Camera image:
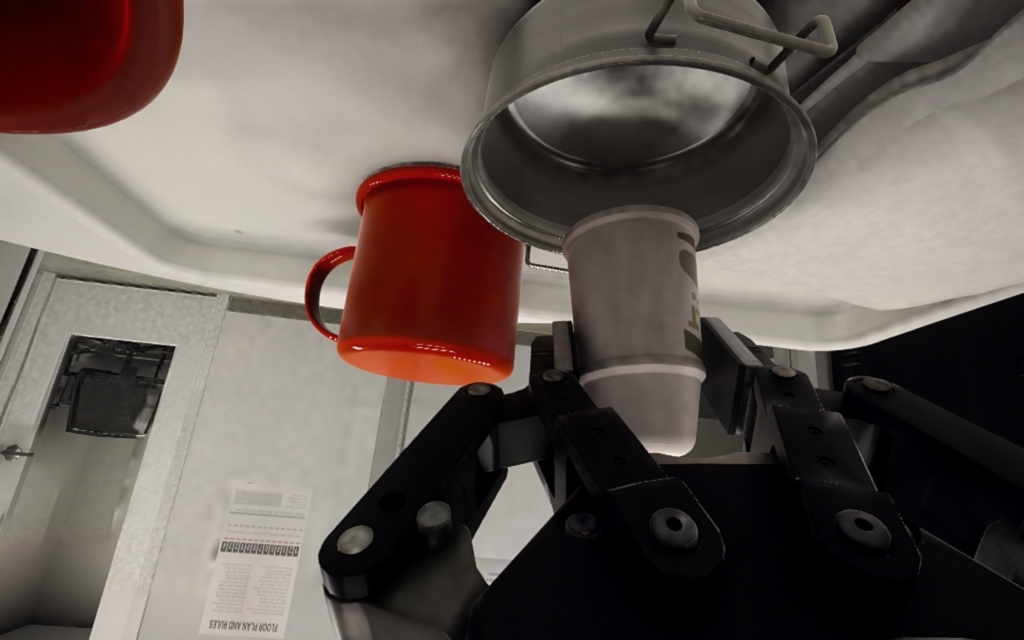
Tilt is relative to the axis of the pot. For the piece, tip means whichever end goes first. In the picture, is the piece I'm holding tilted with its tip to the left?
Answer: Yes
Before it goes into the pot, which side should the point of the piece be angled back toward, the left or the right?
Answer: It should be angled back toward the right.
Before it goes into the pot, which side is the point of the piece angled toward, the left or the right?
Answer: It's angled toward the left.
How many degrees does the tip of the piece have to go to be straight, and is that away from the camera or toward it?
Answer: 2°, toward the camera
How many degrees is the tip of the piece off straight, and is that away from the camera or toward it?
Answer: 2°, away from the camera
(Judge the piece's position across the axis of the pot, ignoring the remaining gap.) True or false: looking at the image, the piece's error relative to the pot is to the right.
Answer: True
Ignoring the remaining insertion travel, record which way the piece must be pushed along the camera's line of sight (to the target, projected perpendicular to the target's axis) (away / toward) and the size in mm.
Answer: Toward, 25 mm
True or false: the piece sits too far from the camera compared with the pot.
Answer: True
